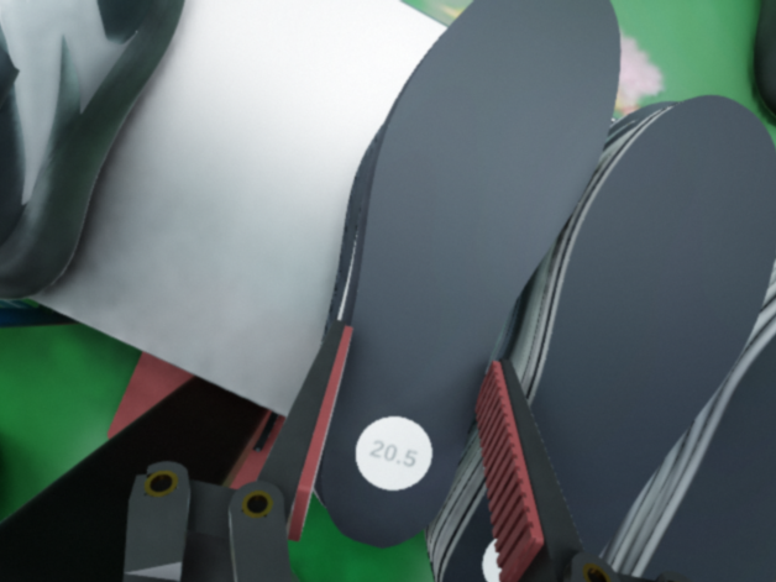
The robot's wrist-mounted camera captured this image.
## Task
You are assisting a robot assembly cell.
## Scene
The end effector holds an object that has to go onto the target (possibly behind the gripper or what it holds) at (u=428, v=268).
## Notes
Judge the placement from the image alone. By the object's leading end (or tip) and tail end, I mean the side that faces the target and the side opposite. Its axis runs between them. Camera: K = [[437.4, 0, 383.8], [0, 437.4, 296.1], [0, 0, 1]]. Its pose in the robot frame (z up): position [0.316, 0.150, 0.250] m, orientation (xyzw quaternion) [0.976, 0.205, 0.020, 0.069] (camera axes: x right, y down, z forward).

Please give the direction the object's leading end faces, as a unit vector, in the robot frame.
[0.01, -0.02, -1.00]

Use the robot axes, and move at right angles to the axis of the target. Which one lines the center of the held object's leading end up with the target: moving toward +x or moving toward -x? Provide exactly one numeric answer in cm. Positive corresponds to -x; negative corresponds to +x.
0.35

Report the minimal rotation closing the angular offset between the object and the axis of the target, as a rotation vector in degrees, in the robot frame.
[1, 1, 0]

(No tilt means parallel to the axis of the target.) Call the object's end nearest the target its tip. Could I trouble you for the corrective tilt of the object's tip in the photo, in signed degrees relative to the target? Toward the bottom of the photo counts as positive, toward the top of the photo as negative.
-2°

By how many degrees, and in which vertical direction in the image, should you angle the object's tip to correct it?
2° up
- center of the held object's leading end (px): (439, 269)
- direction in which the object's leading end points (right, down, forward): [-0.01, -0.12, 0.99]
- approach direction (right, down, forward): [-0.01, -0.14, 0.99]

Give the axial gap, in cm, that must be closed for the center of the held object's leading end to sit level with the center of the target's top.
Unclear from nearly end-on: roughly 0.00 to 1.50 cm. A side view would help.
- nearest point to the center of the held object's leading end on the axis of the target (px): (429, 269)
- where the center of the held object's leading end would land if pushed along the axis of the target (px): (437, 268)
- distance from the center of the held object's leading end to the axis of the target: 0.38 cm
